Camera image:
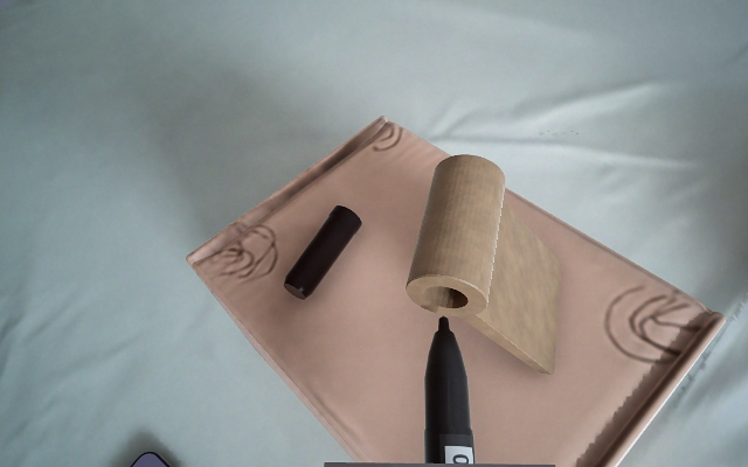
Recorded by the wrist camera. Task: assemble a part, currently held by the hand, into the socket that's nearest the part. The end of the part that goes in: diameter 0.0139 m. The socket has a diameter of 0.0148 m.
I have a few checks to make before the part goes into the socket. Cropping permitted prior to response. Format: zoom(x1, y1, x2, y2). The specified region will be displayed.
zoom(290, 197, 560, 467)
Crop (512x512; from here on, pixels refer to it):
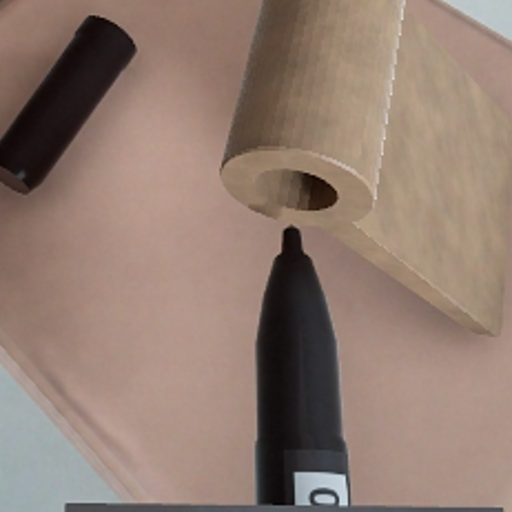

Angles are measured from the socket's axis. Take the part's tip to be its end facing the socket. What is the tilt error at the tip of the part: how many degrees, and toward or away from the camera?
3° toward the camera

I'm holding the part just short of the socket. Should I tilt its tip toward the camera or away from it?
Away from the camera.

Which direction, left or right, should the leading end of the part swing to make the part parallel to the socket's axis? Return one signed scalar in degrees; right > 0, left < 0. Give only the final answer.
13

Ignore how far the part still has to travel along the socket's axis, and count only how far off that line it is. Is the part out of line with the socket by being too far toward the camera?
No

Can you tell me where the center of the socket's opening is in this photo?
(295, 190)

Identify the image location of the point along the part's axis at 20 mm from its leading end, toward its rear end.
(295, 334)

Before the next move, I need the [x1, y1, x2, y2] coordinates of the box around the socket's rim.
[253, 169, 338, 211]

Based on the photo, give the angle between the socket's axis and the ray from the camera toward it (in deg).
63

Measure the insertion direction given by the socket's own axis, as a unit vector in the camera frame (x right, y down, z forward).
[0.25, -0.81, 0.53]

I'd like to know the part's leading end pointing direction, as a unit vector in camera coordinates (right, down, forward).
[0.03, -0.86, 0.50]

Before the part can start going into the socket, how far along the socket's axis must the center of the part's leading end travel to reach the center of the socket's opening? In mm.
3.3 mm

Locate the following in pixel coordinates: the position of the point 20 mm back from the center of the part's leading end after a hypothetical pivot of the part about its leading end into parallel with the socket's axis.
(270, 329)

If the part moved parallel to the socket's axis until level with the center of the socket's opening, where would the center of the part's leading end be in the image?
(294, 207)
